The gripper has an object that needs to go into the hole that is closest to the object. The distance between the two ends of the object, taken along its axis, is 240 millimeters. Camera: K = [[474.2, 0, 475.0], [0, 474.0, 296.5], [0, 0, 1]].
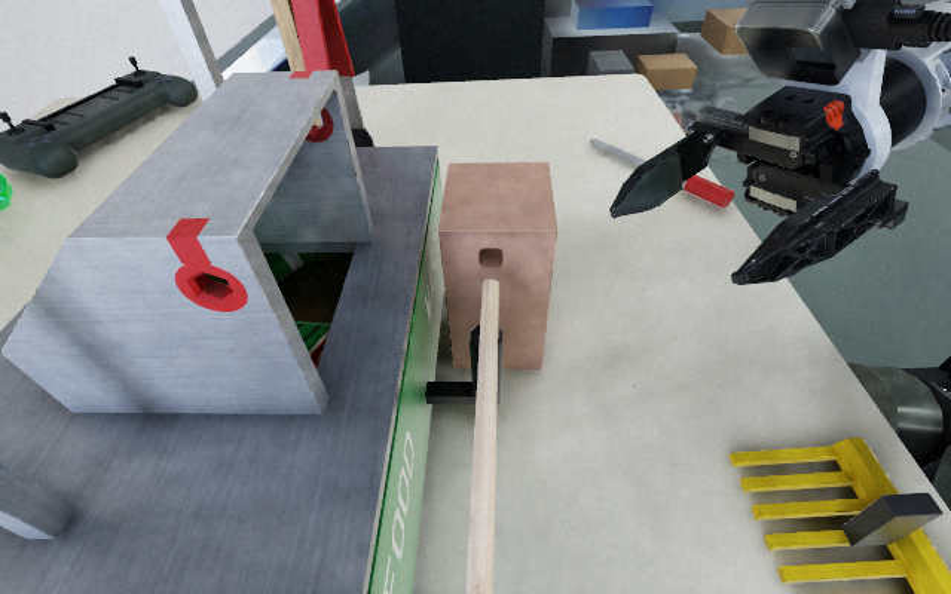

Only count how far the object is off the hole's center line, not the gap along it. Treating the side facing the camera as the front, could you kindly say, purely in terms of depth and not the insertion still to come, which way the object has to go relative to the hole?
Toward the front

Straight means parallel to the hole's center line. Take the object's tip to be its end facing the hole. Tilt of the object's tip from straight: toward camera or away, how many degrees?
Away, 6°

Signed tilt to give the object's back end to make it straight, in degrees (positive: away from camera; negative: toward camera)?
+6°

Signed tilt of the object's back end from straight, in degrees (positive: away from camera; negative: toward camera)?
-6°
